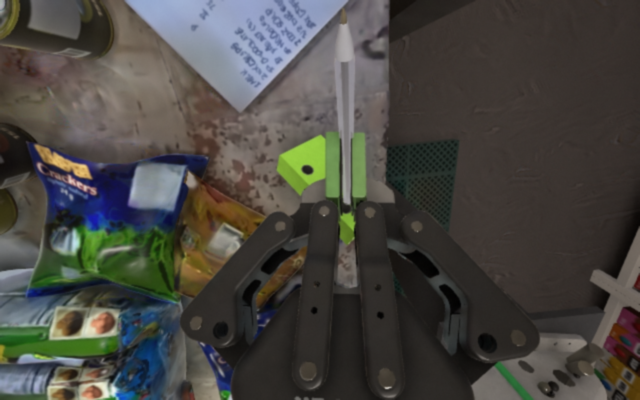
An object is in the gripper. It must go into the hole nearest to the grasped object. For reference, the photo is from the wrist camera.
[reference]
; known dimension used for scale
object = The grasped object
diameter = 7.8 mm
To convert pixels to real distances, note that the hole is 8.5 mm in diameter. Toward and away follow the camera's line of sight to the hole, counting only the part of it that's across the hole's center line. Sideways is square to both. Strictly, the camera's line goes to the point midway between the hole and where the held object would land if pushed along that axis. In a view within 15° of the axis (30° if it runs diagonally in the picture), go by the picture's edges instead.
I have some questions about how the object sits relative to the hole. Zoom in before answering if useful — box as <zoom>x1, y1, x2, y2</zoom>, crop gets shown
<zoom>290, 150, 390, 250</zoom>
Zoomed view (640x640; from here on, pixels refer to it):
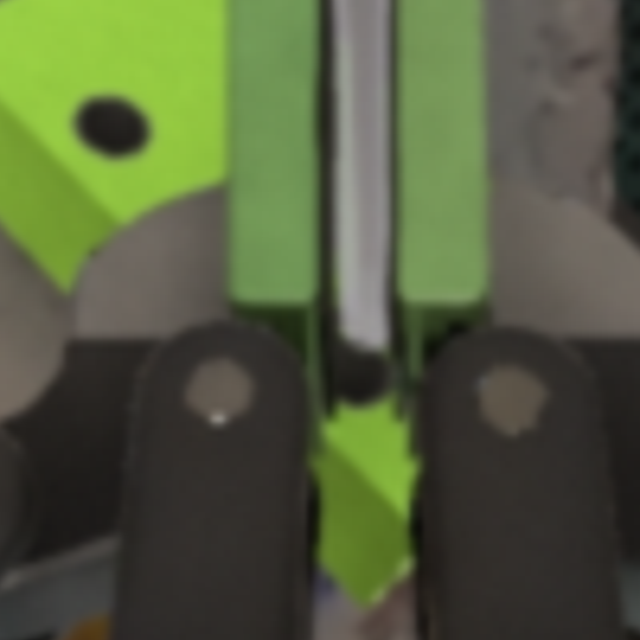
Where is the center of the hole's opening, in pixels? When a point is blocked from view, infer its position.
(352, 371)
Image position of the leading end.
(371, 325)
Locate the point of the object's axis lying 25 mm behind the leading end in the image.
(369, 232)
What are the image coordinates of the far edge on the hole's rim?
(368, 346)
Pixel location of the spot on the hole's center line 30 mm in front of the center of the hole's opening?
(446, 224)
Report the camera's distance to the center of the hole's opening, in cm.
20.2 cm
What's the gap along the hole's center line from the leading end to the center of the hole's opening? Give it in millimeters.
1.3 mm
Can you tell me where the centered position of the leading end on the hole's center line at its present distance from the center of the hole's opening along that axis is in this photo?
(356, 365)
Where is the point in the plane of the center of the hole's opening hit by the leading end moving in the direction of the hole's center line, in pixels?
(368, 330)
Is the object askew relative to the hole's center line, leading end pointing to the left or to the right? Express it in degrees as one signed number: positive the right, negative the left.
12
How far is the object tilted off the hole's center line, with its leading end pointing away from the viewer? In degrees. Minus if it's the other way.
19
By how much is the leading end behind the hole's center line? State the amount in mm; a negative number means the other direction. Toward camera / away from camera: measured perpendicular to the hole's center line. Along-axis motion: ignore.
6.4
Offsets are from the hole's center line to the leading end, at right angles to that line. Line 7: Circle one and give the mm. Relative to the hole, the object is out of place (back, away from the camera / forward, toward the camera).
Back, away from the camera, 6.4 mm
